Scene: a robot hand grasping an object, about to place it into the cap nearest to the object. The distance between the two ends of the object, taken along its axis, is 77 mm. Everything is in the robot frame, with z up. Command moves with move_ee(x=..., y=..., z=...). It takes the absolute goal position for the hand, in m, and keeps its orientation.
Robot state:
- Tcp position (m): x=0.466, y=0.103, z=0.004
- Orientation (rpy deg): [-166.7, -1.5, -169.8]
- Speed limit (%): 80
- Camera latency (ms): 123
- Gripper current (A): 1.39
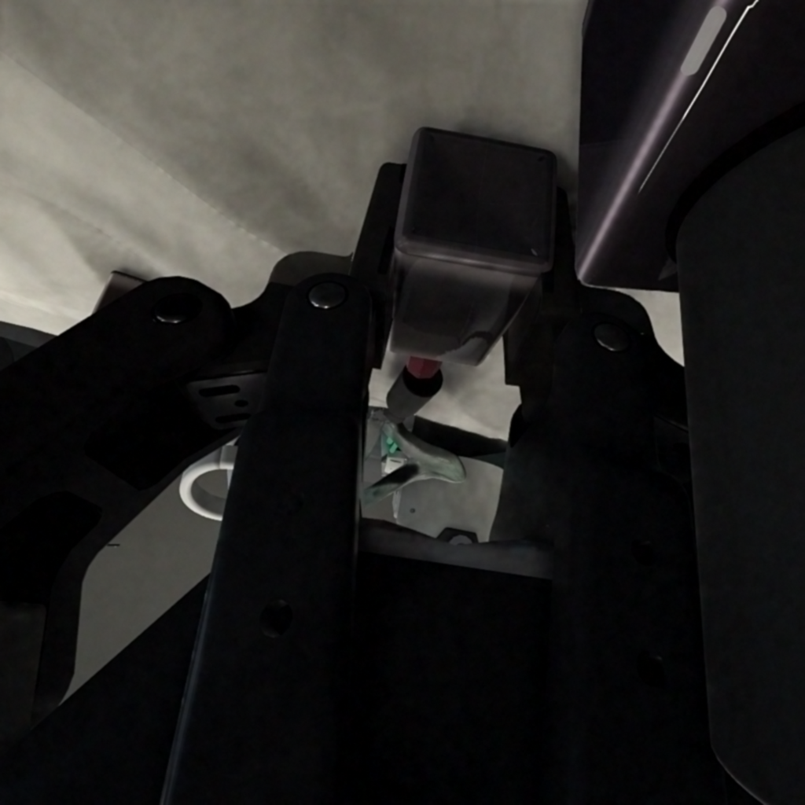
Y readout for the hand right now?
0.103
